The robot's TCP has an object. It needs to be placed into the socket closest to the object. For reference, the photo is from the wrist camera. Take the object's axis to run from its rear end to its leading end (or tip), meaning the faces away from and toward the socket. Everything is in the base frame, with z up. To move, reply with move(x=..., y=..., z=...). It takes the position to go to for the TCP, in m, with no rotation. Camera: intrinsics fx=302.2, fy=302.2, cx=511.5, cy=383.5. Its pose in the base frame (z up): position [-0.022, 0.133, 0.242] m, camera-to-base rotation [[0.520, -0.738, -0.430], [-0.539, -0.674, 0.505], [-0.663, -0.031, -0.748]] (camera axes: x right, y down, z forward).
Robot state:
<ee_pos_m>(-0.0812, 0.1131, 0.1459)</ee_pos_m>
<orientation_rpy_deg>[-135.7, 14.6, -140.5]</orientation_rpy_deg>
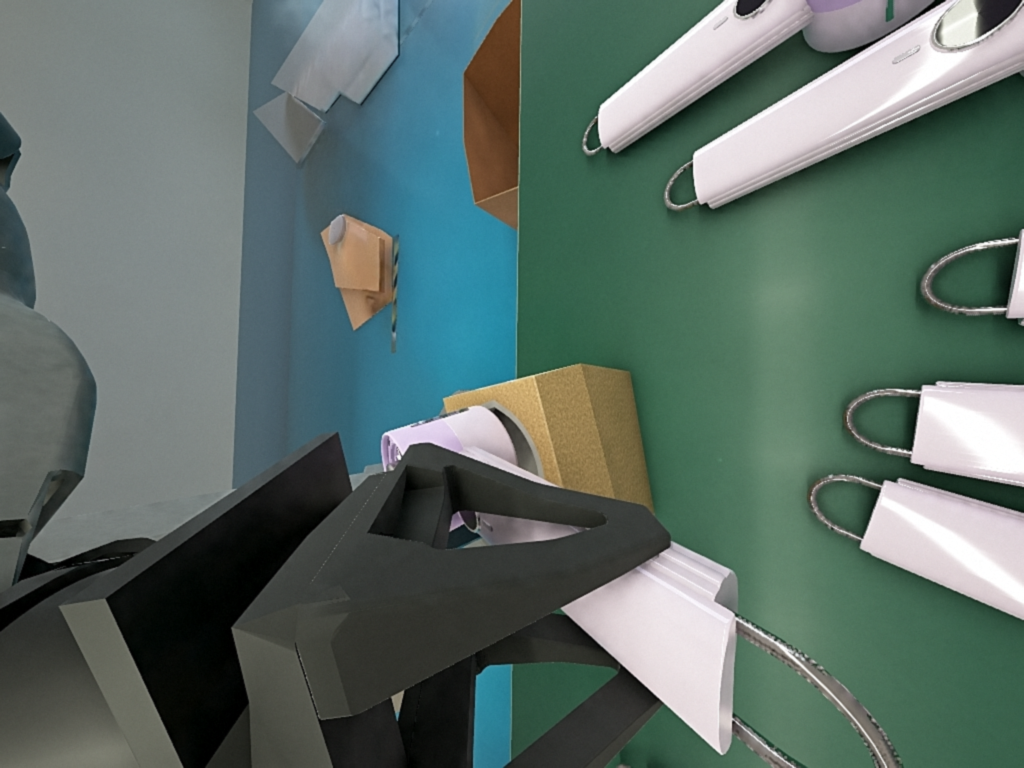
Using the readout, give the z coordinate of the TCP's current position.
0.1459 m
